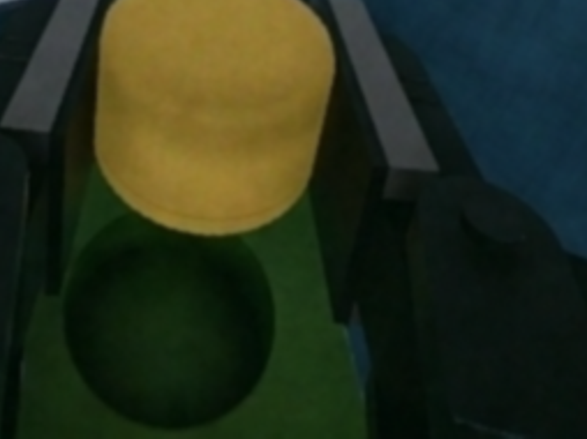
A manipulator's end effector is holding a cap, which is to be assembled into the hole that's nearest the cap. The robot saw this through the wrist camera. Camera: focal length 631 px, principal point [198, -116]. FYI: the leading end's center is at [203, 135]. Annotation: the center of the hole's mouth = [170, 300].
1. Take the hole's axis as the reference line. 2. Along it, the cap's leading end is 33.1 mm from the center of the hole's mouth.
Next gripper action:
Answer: Shift the cap 3.4 mm toward the viewer. Then push it straight in.
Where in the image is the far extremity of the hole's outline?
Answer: [188, 208]
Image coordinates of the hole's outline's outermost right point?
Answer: [275, 325]
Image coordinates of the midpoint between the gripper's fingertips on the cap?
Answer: [211, 58]
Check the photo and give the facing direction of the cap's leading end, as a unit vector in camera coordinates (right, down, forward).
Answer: [-0.10, 0.90, 0.43]
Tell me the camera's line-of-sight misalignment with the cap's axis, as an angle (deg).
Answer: 43
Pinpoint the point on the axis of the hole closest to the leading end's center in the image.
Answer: [197, 153]
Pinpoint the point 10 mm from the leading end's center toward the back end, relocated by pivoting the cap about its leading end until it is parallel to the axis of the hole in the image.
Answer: [213, 81]
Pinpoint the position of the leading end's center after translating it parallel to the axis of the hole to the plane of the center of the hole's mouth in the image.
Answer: [176, 280]
